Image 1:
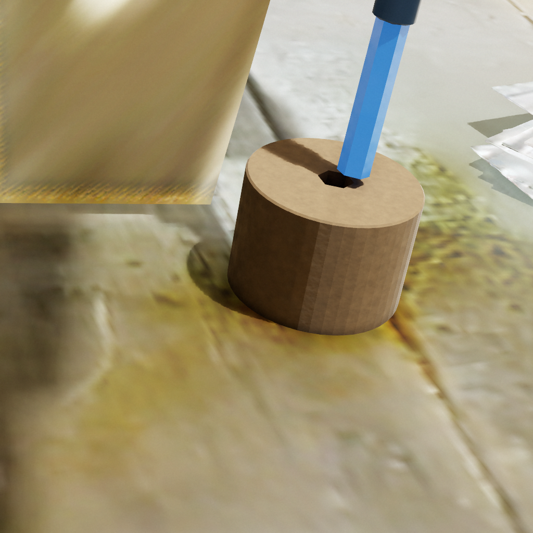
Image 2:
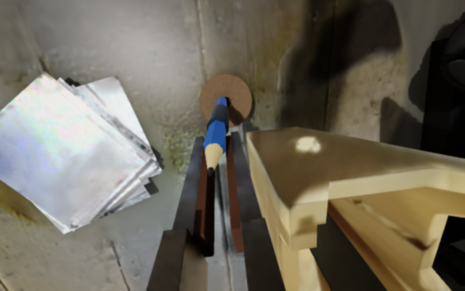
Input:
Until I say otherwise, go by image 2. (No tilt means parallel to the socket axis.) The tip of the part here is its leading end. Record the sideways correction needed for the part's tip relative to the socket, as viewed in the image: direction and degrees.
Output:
Left, 5°
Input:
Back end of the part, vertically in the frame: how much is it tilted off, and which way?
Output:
7°, down
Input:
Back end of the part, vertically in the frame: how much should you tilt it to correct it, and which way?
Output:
7°, up
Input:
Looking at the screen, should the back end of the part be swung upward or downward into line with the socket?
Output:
upward
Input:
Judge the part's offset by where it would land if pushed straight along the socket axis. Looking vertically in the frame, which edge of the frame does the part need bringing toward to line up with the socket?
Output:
The bottom edge
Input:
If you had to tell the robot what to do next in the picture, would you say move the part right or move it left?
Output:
I'd say move it right.
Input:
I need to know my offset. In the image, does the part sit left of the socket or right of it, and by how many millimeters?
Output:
Left of it, 4.2 mm
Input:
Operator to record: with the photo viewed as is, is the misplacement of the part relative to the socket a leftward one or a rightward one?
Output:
Leftward
